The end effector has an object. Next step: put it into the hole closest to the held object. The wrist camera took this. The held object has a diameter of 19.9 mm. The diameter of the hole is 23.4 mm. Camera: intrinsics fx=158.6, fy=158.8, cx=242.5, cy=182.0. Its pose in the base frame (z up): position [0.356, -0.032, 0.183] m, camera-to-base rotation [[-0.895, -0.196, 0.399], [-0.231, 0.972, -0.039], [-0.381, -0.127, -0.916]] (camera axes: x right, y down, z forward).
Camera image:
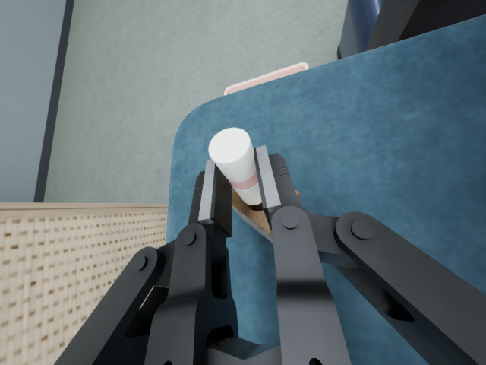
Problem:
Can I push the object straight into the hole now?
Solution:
No. Swing the object's back end 5 deg away from the camera, pivoting on its leading end. Move the object 2 mm right and 3 mm towards the camera. Then push it straight in.
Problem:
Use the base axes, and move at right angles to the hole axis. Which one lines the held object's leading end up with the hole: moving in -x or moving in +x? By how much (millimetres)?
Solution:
3 mm -x
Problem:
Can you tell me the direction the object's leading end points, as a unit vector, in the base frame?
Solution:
[0.04, 0.32, -0.95]
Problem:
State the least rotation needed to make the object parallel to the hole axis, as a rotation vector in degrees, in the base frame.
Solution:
[4, 2, 1]
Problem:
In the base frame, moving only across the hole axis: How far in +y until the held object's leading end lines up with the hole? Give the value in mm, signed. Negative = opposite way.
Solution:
0
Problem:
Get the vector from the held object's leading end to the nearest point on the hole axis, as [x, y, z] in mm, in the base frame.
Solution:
[-3.2, 0.5, 0.2]
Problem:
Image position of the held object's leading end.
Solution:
x=254, y=193
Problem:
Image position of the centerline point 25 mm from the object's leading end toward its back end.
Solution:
x=246, y=178
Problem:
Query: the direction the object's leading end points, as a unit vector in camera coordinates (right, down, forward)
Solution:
[0.25, 0.42, 0.87]
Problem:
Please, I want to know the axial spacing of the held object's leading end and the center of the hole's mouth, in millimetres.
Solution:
3
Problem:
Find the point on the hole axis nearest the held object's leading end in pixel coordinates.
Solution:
x=257, y=194
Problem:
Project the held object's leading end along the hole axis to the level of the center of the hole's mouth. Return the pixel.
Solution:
x=254, y=195
